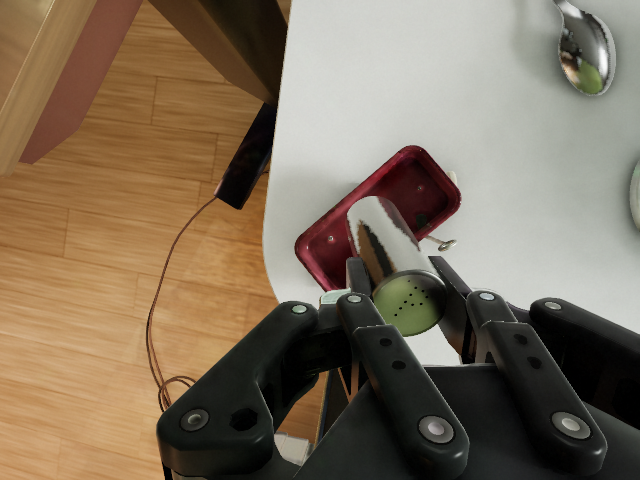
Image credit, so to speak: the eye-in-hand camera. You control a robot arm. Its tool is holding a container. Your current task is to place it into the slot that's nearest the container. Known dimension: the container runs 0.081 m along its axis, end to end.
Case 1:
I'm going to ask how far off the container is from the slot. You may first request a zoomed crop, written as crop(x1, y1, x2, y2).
crop(230, 80, 560, 410)
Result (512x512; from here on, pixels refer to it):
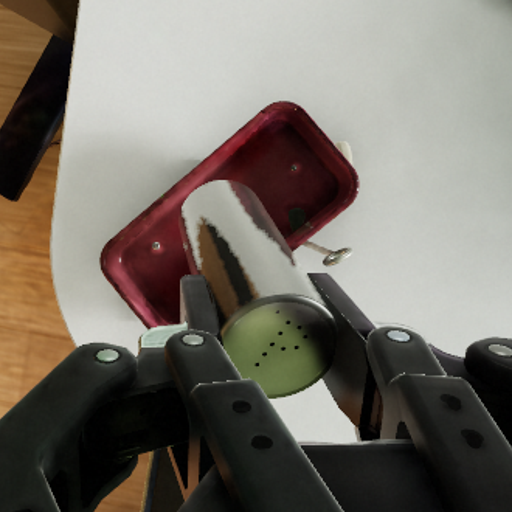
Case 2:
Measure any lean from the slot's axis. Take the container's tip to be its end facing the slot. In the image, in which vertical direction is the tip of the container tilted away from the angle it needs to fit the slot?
Up
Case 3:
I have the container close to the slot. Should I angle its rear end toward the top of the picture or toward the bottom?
Top
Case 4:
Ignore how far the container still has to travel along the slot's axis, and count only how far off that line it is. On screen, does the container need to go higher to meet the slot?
No
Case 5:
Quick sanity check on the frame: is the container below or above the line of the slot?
Above
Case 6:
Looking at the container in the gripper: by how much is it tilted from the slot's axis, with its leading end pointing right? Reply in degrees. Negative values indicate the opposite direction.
-11
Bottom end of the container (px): (220, 219)
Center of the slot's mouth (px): (224, 224)
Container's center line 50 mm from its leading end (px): (249, 286)
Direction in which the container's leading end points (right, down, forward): [-0.05, -0.44, 0.90]
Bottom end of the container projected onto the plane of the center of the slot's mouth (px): (221, 219)
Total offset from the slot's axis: 2.3 mm
